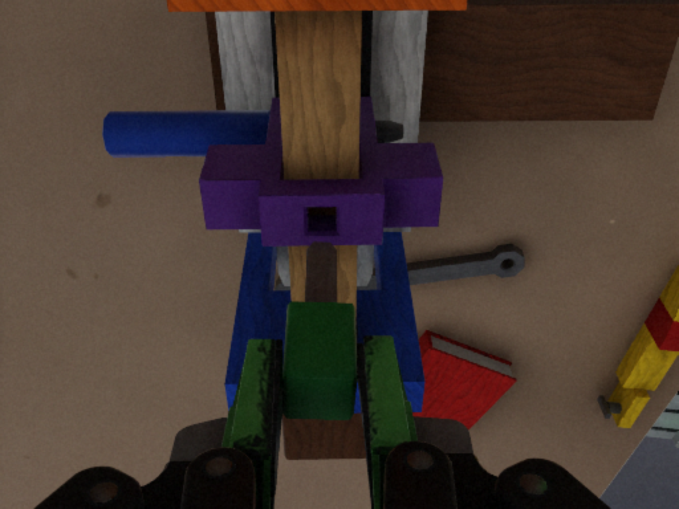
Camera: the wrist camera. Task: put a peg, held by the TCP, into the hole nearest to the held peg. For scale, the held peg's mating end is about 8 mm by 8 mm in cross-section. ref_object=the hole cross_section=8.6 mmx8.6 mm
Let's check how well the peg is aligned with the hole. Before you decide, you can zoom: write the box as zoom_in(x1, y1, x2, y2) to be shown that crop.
zoom_in(230, 140, 410, 320)
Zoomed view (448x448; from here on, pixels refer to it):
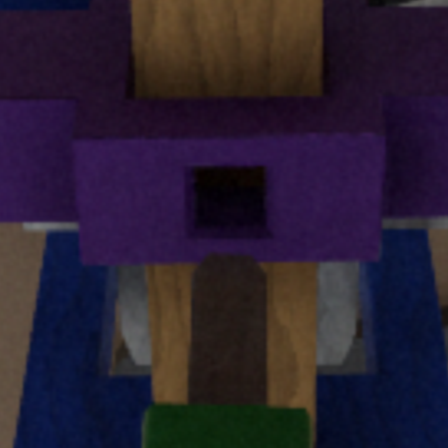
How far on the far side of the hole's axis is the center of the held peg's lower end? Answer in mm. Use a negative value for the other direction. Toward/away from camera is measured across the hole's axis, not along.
0.3
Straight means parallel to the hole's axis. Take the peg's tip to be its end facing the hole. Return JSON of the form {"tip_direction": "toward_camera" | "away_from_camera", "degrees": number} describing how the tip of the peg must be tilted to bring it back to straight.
{"tip_direction": "away_from_camera", "degrees": 3}
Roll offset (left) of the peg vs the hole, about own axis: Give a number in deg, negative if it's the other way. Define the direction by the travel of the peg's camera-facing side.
-3
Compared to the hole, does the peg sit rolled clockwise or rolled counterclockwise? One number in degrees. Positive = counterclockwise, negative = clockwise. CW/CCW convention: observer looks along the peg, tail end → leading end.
-3
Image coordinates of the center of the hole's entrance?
(229, 201)
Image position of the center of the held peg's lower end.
(229, 270)
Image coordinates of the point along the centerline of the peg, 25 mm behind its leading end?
(226, 431)
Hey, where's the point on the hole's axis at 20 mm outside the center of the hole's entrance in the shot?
(229, 307)
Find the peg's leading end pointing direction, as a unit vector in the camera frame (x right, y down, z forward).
[-0.01, -0.64, 0.77]
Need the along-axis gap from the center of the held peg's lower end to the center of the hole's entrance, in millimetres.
13.0 mm
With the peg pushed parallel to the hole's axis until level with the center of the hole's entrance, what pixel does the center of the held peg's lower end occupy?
(229, 203)
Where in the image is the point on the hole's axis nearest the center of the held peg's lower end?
(229, 268)
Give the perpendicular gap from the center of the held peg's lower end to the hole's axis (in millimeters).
0.3 mm
